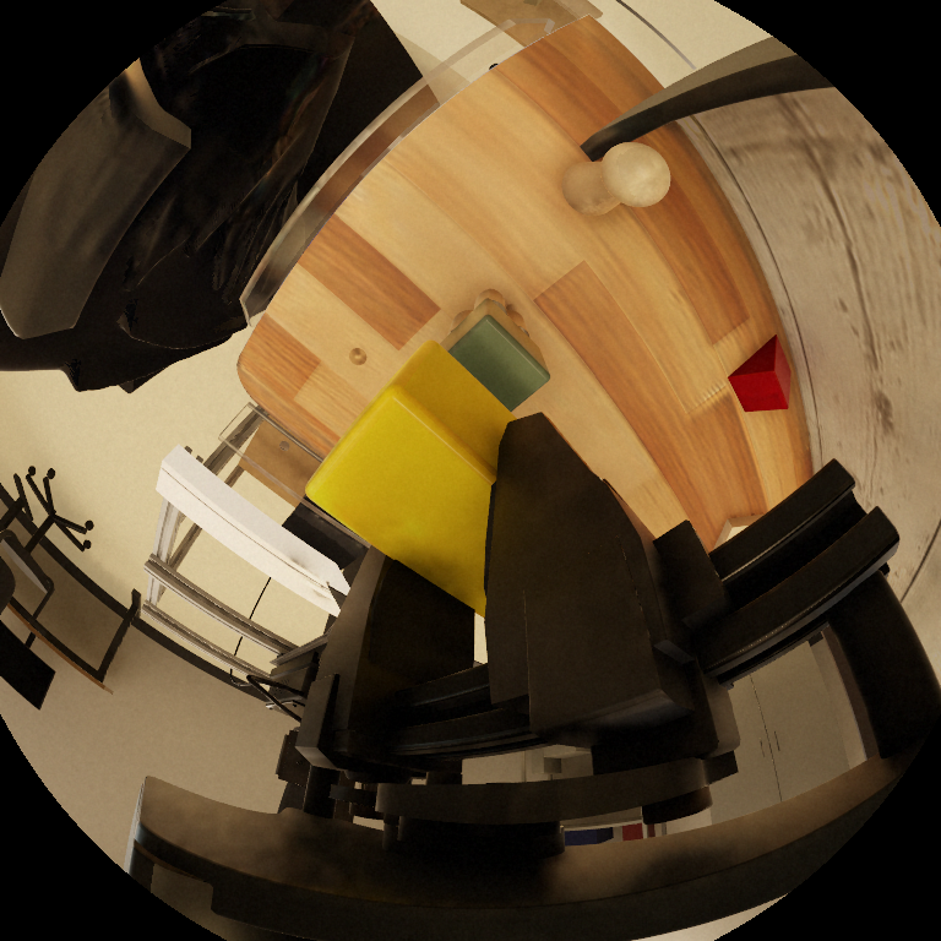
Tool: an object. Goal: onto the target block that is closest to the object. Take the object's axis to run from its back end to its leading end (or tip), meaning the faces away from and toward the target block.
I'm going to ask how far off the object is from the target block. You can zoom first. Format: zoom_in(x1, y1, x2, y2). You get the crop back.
zoom_in(310, 260, 660, 610)
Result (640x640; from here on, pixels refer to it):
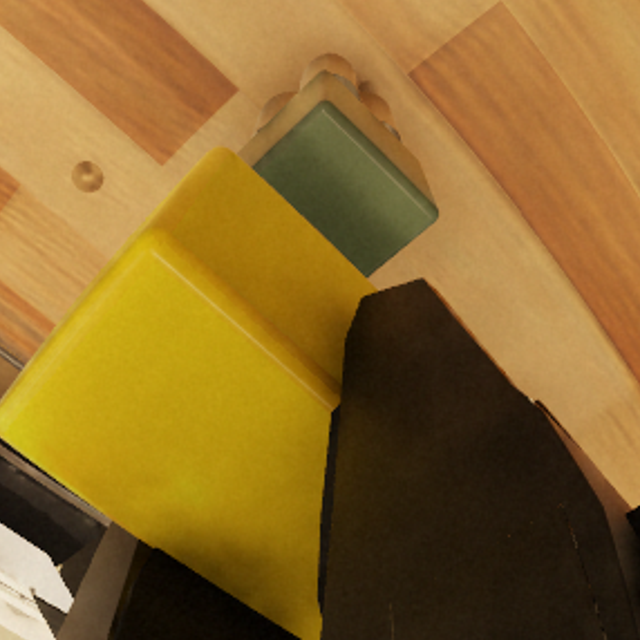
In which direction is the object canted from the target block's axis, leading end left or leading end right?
right
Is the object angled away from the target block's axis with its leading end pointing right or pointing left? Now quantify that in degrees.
3.1 degrees right
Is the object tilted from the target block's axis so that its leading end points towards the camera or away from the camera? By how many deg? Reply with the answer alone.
3.1 degrees away
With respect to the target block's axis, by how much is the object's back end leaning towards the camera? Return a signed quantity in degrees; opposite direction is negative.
3.1
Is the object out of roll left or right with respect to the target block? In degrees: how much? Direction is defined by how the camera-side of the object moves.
0.2 degrees left
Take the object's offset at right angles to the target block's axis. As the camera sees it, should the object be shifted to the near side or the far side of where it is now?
the near side
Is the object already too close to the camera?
No
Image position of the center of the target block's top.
[323, 216]
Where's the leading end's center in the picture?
[321, 376]
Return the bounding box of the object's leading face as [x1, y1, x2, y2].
[80, 136, 538, 543]
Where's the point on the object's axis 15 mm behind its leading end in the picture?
[312, 450]
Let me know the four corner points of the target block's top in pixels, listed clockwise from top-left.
[201, 218], [325, 96], [445, 218], [320, 320]
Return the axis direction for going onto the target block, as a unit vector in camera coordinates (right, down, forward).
[0.04, -0.61, 0.79]
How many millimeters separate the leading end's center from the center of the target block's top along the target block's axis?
32.4 mm
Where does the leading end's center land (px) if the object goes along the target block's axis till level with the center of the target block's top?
[322, 263]
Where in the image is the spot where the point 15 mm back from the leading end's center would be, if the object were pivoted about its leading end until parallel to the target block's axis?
[319, 455]
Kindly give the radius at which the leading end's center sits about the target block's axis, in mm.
8.7
